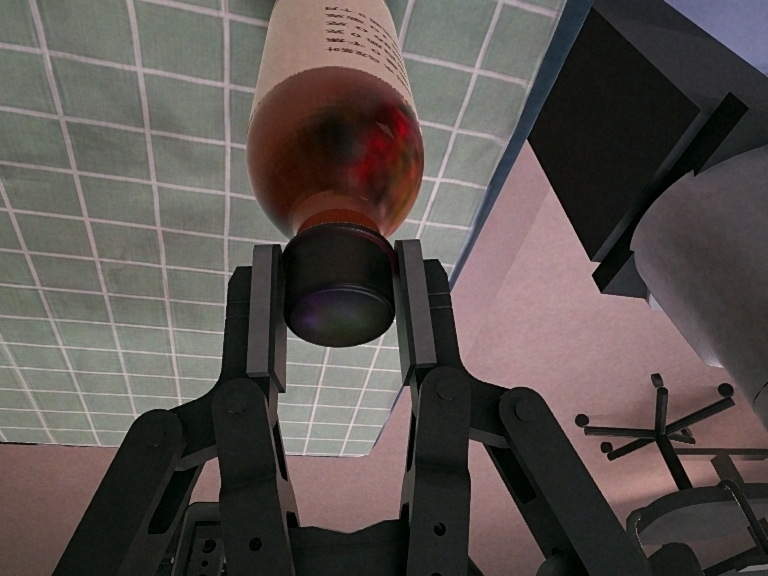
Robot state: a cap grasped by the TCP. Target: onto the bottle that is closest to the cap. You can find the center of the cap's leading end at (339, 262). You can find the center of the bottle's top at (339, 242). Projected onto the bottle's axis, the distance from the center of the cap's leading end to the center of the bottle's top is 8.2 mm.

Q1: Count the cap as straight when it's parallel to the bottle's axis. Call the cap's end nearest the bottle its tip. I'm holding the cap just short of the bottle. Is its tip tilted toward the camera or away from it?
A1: Toward the camera.
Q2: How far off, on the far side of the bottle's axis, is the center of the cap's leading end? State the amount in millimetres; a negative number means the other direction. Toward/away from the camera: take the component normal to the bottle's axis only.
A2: 0.5
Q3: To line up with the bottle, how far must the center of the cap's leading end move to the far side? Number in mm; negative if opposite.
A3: -0.5
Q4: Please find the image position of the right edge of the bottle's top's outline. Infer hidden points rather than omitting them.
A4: (382, 241)
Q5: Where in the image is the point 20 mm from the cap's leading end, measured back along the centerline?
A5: (340, 317)
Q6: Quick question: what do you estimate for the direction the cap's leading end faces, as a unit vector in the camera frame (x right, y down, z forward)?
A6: [-0.06, -0.78, 0.62]
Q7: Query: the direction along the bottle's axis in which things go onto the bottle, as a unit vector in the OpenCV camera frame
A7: [-0.08, -0.73, 0.68]
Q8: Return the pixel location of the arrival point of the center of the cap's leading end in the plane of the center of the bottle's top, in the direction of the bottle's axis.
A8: (338, 244)
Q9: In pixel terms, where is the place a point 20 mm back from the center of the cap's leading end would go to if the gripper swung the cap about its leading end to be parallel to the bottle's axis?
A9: (340, 314)
